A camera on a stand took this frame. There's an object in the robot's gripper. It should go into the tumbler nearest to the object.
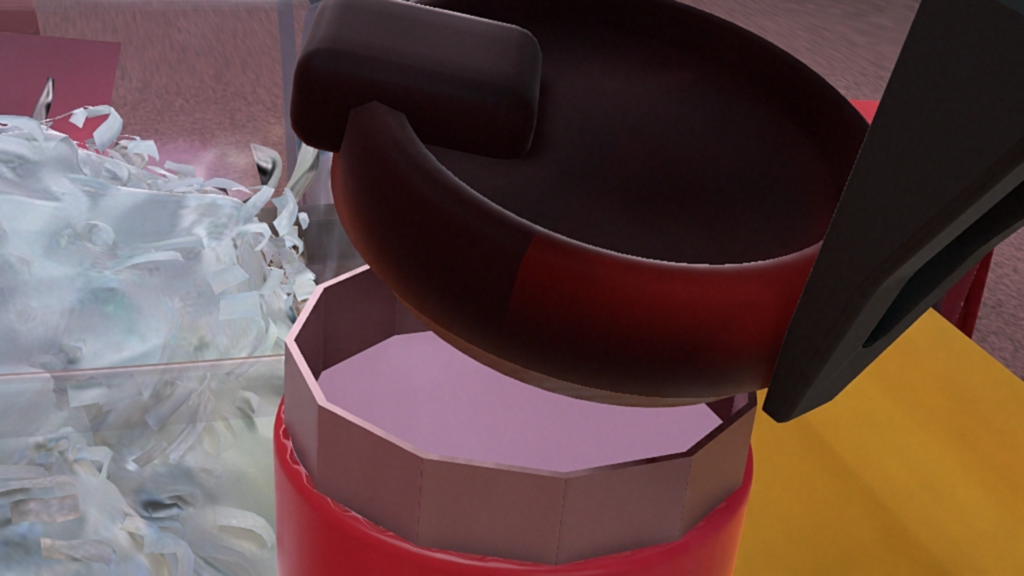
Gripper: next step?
Tilt the object's rear end 8° left and 12° away from the camera, pivoting on its leading end. Shift the object 8.8 mm left and 2.4 mm toward the camera. Then guide it straight in.
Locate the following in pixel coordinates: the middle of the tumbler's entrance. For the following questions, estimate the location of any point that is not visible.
(525,343)
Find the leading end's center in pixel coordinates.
(591,248)
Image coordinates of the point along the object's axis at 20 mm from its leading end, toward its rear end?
(622,145)
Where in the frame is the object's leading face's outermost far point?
(607,131)
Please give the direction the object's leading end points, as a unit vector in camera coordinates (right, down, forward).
[-0.20, 0.76, 0.62]
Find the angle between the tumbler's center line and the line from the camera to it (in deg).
61°
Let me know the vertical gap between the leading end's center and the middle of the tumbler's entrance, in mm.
17.3 mm
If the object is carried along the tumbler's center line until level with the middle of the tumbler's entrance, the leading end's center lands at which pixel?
(579,342)
